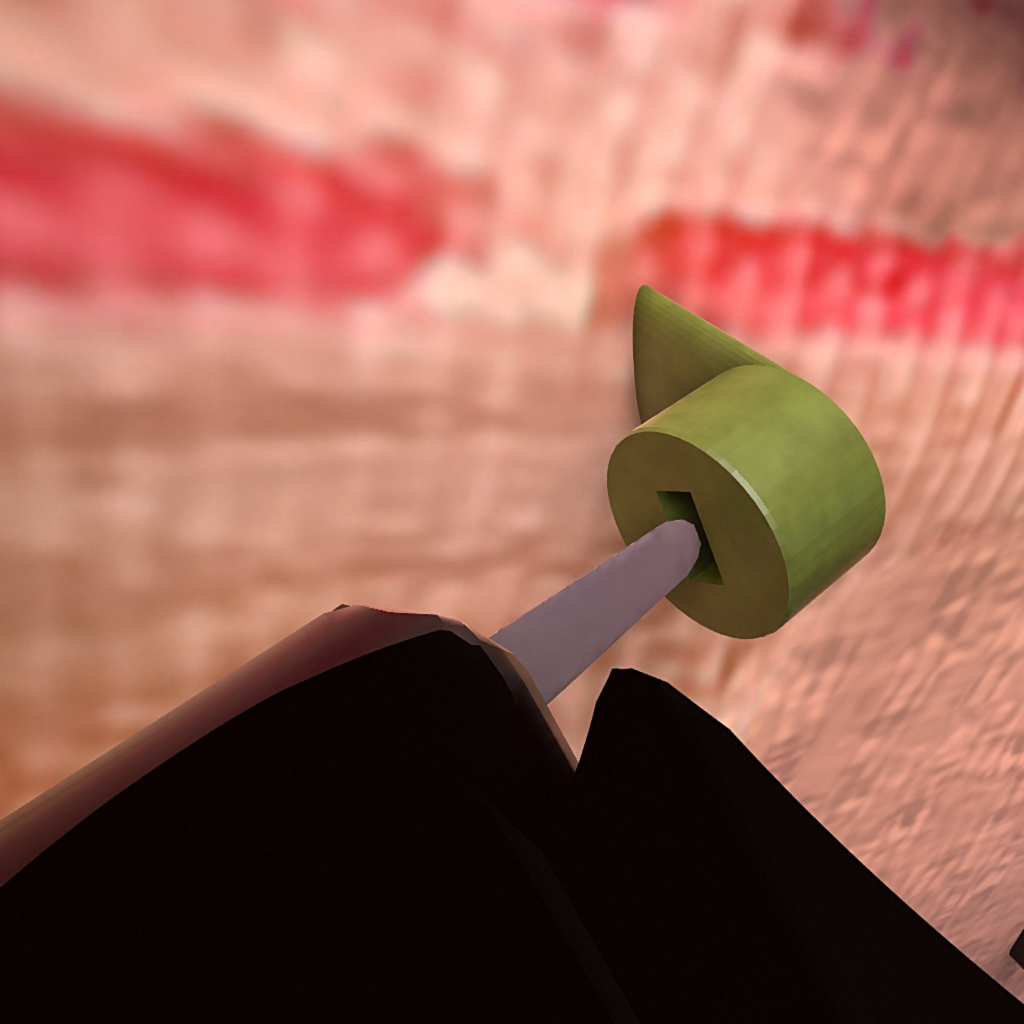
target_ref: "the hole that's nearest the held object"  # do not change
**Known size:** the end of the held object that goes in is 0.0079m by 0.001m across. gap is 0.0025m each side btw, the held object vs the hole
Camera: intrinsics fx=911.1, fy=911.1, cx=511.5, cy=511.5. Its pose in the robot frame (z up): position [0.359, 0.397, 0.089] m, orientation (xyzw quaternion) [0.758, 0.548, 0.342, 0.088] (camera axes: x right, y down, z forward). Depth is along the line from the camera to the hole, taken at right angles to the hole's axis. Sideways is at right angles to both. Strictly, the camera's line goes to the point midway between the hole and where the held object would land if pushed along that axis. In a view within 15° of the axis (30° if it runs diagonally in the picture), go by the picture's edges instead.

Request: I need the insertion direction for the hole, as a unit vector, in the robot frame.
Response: [0.00, 0.97, -0.24]

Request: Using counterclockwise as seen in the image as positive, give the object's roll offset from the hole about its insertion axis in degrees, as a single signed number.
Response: 6

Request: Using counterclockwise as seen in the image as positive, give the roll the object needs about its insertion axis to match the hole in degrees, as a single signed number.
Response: -6

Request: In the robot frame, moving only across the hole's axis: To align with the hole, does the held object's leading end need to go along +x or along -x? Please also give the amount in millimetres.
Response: +x, 4.2 mm

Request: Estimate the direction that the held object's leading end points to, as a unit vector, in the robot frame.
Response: [-0.07, 0.98, -0.17]

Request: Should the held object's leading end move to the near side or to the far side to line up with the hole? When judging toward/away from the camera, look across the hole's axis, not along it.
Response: far side

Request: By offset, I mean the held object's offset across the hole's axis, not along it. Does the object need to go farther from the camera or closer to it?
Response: Farther from the camera, by 5.3 mm.

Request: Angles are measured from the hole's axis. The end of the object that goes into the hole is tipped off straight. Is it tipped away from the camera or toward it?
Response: toward

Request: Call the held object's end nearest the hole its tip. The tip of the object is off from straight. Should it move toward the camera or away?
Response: away

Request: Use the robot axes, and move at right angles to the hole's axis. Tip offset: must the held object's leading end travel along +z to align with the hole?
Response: no

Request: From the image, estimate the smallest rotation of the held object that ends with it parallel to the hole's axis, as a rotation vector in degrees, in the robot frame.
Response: [-4, -1, -4]
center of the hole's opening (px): x=690, y=538
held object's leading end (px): x=697, y=532
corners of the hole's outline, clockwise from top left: x=655, y=488, x=690, y=491, x=725, y=588, x=690, y=580
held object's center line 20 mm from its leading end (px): x=558, y=634
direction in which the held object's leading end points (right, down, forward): [0.79, -0.52, 0.32]
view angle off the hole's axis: 58°
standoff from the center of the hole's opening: 2.1 mm
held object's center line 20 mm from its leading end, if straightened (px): x=564, y=630
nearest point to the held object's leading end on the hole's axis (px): x=677, y=547
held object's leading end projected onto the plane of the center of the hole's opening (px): x=710, y=522
